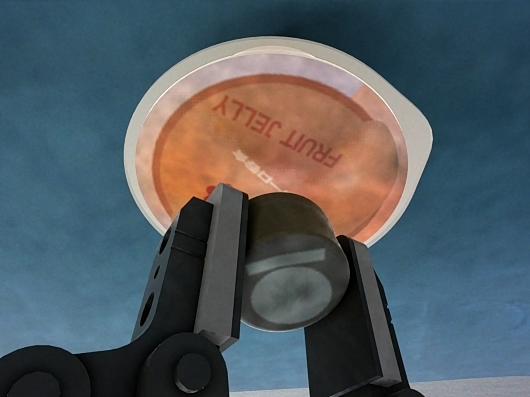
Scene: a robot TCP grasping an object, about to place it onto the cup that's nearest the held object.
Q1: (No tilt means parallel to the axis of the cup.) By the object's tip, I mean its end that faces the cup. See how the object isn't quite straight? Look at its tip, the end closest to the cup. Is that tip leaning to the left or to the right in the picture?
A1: Left
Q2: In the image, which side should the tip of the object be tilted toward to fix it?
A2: Right
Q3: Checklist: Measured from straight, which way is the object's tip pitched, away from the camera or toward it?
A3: The tip is pitched 13° away from the camera.
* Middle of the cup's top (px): (275, 185)
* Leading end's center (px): (274, 242)
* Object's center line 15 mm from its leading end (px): (286, 280)
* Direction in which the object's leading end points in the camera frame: [-0.16, -0.47, 0.87]
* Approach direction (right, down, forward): [0.03, -0.66, 0.75]
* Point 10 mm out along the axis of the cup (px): (274, 206)
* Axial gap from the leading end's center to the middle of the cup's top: 25 mm
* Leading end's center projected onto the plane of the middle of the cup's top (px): (275, 184)
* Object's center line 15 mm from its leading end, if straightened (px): (273, 290)
